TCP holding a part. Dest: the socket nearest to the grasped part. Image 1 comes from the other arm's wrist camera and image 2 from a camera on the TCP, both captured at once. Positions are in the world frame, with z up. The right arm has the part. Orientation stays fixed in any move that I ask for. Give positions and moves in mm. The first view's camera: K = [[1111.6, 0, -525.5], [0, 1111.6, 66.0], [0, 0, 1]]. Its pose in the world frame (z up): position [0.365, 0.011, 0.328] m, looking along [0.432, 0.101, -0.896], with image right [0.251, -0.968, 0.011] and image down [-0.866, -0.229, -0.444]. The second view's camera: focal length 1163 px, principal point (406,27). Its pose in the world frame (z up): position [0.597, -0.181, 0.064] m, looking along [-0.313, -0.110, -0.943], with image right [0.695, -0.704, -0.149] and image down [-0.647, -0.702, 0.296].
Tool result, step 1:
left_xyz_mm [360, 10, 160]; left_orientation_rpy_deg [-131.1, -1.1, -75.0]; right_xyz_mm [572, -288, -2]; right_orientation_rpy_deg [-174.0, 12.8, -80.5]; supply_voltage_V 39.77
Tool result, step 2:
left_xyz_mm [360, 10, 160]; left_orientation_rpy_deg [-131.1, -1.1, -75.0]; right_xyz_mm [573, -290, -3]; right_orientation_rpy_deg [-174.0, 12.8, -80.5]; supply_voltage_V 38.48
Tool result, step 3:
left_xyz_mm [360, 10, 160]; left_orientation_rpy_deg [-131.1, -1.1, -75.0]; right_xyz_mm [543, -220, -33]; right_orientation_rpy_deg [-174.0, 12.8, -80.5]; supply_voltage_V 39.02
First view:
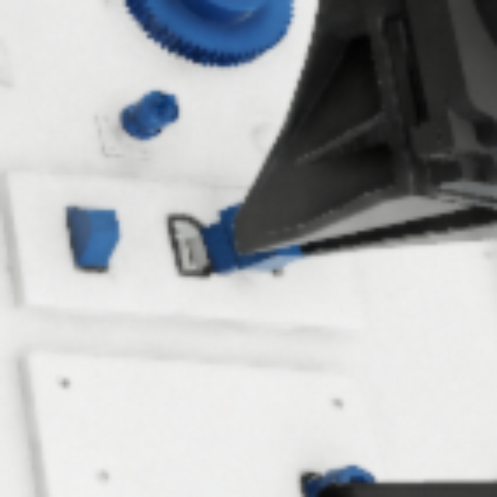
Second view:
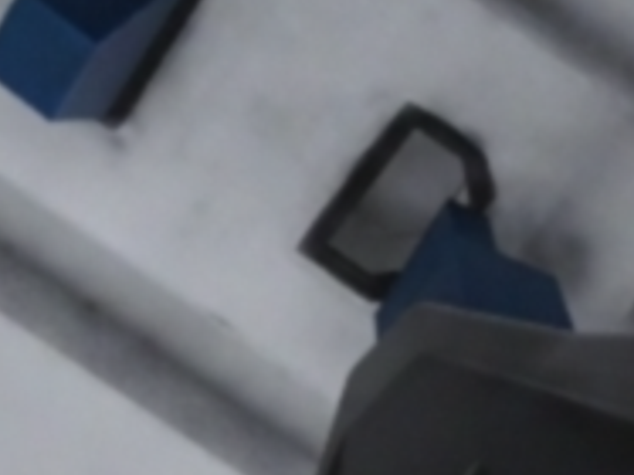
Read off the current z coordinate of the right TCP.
-33 mm
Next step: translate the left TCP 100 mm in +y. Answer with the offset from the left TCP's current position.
[0, 100, 0]
